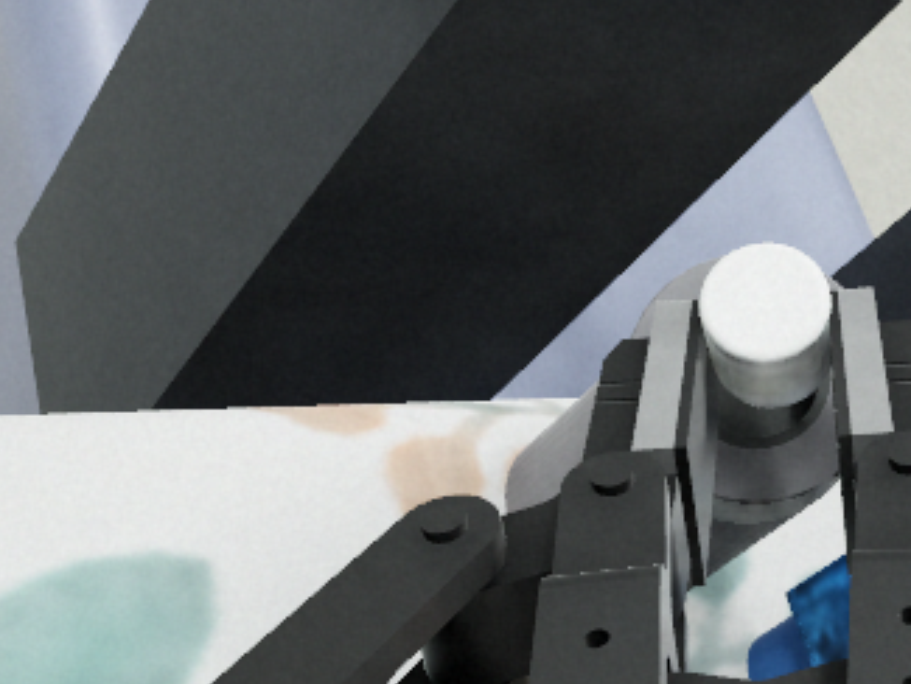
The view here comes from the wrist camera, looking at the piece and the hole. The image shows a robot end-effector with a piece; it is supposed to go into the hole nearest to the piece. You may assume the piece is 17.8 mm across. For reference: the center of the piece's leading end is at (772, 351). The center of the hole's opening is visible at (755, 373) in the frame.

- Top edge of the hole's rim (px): (757, 311)
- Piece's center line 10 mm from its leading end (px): (768, 323)
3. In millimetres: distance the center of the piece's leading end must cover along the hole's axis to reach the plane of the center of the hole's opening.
Unclear from nearly end-on: about 8 to 32 mm. A look from the side would help.
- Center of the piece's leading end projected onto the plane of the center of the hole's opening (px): (766, 370)
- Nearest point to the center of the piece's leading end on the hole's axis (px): (761, 354)
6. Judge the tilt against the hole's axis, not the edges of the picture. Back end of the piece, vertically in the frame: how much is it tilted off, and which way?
7°, up
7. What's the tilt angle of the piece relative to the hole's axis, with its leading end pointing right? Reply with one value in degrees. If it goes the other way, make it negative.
8
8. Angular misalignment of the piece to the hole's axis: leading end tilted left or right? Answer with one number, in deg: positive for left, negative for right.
-8
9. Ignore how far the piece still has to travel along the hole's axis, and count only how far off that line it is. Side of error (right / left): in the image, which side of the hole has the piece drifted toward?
Right
